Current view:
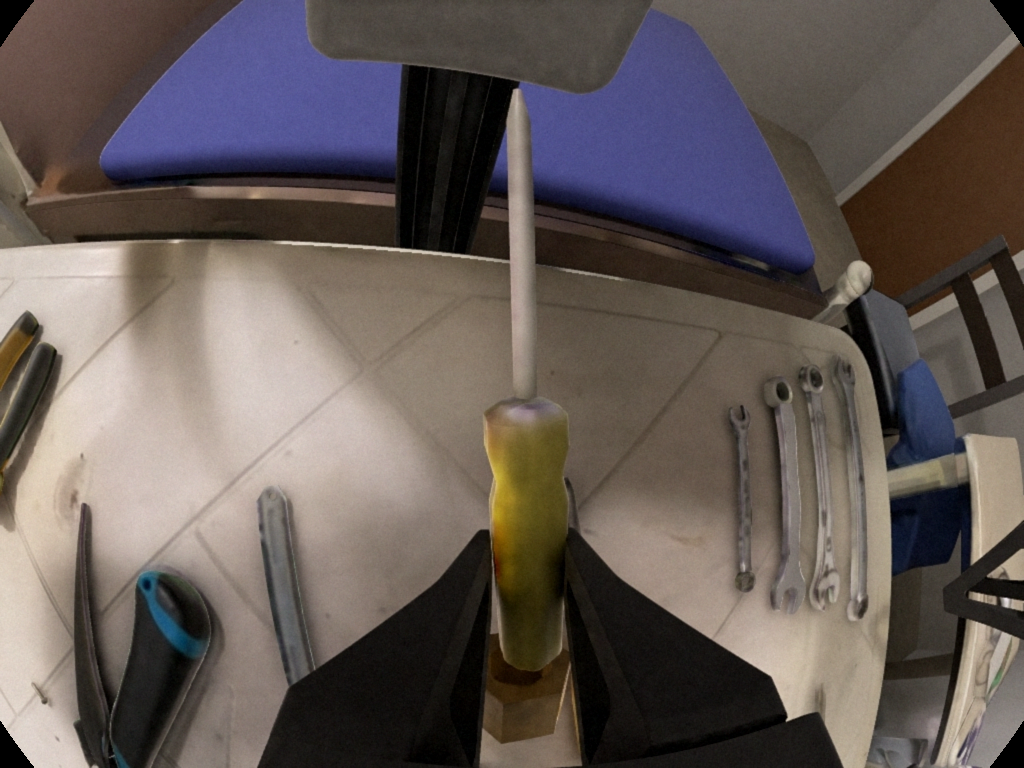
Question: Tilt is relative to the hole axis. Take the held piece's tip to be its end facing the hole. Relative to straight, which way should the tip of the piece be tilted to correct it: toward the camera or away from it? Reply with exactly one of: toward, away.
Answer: toward

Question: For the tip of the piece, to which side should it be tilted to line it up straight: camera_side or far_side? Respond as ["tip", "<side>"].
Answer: ["tip", "camera_side"]

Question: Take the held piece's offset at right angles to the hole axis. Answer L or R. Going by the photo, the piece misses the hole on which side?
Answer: R

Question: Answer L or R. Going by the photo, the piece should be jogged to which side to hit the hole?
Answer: L

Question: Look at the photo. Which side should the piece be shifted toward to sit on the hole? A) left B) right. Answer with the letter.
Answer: A

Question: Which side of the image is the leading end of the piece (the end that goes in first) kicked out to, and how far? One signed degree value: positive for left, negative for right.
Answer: -4°
